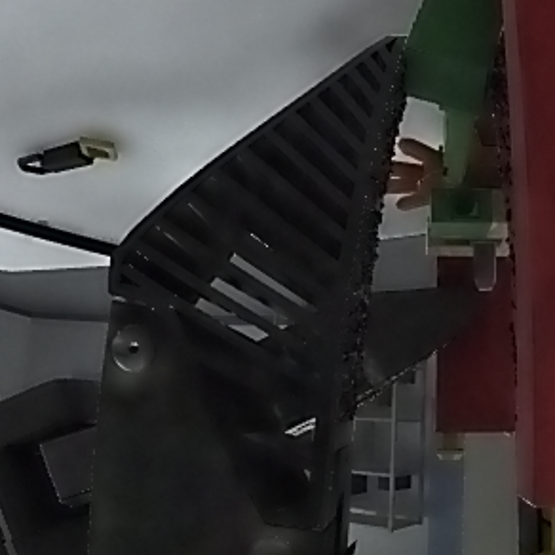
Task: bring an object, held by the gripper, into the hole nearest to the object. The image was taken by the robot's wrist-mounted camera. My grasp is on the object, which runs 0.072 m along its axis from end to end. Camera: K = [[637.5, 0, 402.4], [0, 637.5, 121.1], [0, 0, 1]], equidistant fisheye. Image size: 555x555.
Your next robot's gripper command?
Tilt the object's tail end 5 degrees toward the camera, pivoting on its leading end. Turn it 17 degrees counterclockwise, as seen from its tail end. Move the object 4 mm right and 5 mm toward the camera. Then slide it straight in.

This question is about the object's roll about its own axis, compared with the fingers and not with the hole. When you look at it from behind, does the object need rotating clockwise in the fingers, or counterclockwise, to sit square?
counterclockwise

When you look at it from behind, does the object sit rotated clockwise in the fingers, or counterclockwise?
clockwise

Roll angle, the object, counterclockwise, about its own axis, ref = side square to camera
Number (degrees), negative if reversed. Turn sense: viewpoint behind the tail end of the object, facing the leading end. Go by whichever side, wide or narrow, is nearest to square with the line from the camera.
-10

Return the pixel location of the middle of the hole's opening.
(466, 205)

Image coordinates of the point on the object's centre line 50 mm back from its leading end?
(468, 56)

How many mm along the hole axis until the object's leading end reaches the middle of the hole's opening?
2 mm

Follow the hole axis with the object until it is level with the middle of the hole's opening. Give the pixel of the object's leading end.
(452, 184)
